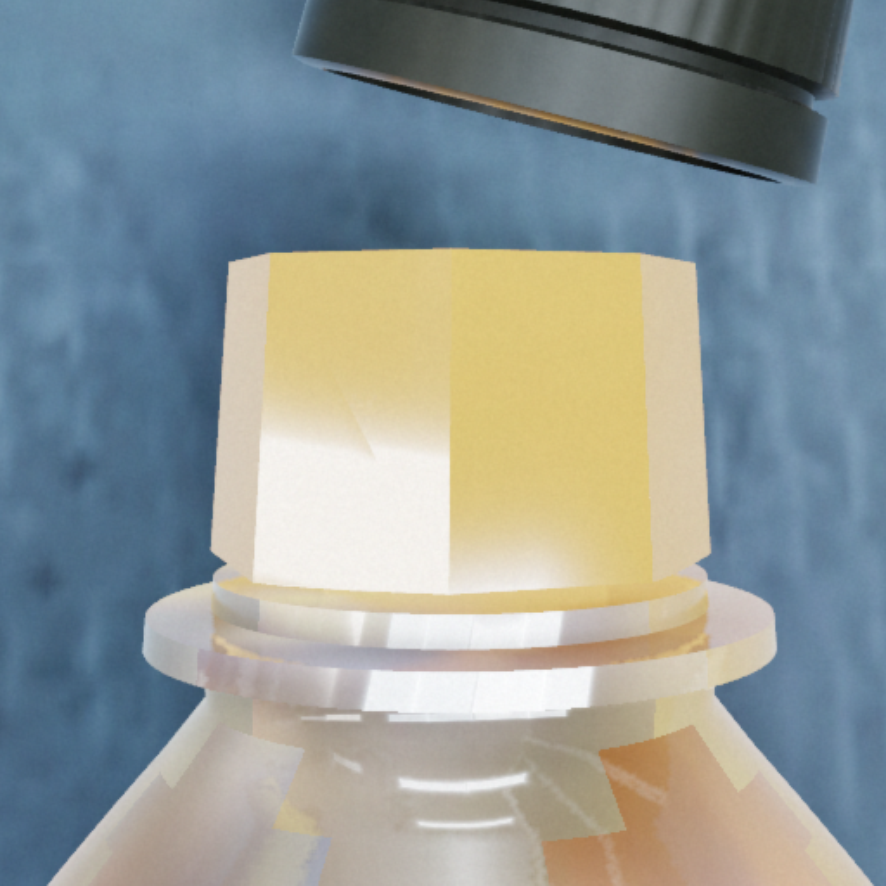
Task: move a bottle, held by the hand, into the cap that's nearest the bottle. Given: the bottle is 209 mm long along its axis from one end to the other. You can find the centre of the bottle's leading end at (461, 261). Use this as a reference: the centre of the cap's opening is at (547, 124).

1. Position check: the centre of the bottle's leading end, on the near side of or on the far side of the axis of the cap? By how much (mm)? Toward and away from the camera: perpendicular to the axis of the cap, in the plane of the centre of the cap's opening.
Hard to tell from this view: somewhere between 14.0 mm to the near side and 1.0 mm to the far side. A closer look or another angle would help.
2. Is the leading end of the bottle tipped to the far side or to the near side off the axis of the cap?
far side
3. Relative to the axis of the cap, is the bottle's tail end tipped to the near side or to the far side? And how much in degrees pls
near side, 7°
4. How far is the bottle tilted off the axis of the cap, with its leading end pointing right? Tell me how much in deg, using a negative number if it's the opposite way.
-14
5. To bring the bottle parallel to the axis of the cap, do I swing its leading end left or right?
right
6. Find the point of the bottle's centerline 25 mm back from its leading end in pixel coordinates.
(461, 841)
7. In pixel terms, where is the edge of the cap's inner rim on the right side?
(781, 182)
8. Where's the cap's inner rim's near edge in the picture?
(554, 119)
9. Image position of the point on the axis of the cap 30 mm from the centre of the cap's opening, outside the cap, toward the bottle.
(413, 731)
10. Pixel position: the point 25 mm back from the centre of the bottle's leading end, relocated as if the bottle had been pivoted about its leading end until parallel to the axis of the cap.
(337, 797)
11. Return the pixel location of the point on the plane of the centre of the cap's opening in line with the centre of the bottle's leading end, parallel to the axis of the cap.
(495, 111)
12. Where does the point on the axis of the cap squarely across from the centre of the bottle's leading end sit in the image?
(515, 271)
